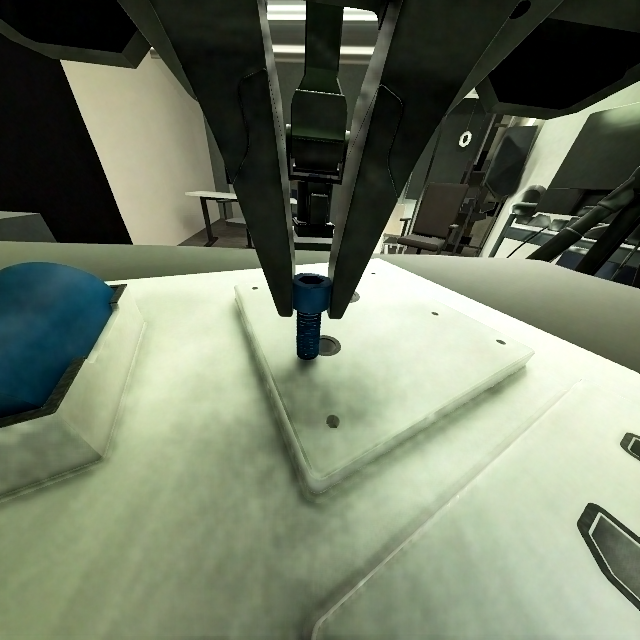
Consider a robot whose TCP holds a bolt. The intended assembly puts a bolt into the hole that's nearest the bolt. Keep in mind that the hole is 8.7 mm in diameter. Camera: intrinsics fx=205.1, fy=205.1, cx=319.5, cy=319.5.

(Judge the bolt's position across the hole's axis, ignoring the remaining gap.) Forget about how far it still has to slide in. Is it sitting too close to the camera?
Yes
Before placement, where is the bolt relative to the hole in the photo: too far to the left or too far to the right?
It's too far to the left.
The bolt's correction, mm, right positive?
6 mm
